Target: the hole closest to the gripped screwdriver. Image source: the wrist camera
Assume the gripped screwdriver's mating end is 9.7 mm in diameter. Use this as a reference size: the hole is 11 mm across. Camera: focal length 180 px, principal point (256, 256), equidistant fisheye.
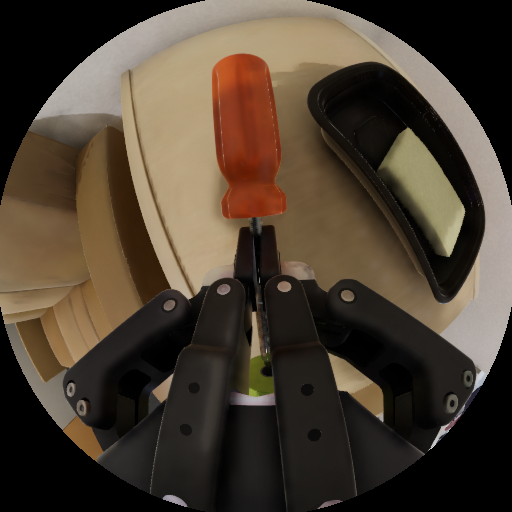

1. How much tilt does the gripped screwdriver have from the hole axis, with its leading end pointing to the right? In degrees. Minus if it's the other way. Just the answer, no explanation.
1

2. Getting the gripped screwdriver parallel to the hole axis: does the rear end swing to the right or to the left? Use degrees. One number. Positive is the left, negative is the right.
-1

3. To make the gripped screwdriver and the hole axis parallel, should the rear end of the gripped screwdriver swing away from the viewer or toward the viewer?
away

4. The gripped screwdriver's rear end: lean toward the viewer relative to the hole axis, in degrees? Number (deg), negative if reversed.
9
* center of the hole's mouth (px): (269, 370)
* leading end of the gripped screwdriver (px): (269, 367)
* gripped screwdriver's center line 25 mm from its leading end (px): (266, 344)
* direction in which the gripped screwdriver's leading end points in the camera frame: [0.10, 0.95, 0.29]
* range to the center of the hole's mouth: 13.6 cm
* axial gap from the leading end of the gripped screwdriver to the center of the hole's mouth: 2 mm
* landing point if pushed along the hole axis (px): (269, 368)
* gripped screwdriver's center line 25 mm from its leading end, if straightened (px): (267, 340)
